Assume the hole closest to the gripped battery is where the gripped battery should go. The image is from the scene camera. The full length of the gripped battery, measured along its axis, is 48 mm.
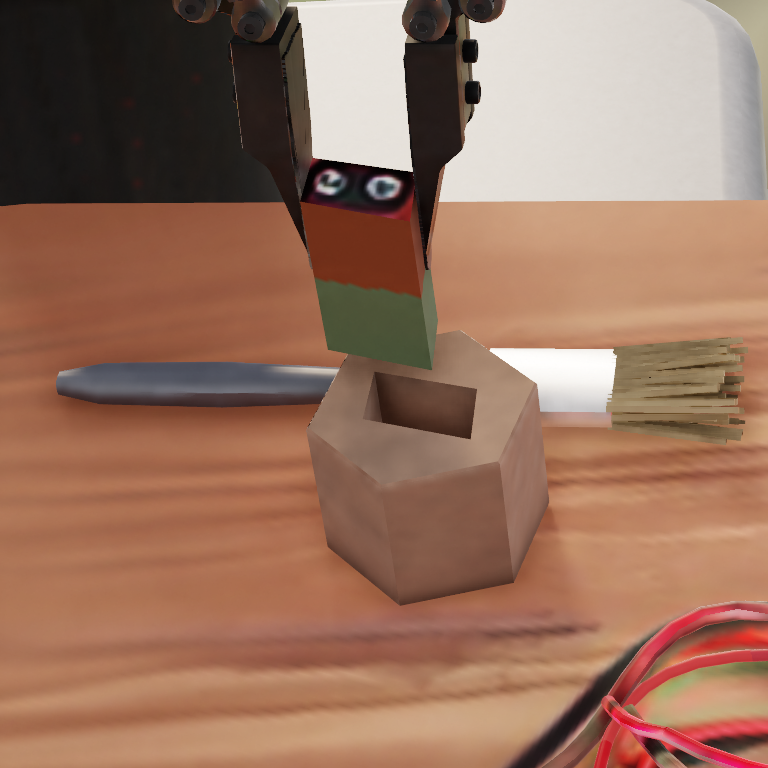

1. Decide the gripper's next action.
Tilt the gripped battery's rear end 4° to the far side, pivoting on its leading end. Shift the gripped battery 6.3 mm right and 15.0 mm to the near side. Then slide it straight in.
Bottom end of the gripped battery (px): (384, 336)
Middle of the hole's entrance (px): (421, 404)
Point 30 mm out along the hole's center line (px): (408, 309)
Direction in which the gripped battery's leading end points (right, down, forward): [0.12, 0.69, 0.72]
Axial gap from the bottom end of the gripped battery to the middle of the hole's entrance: 9.8 mm
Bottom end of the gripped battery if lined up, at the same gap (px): (417, 374)
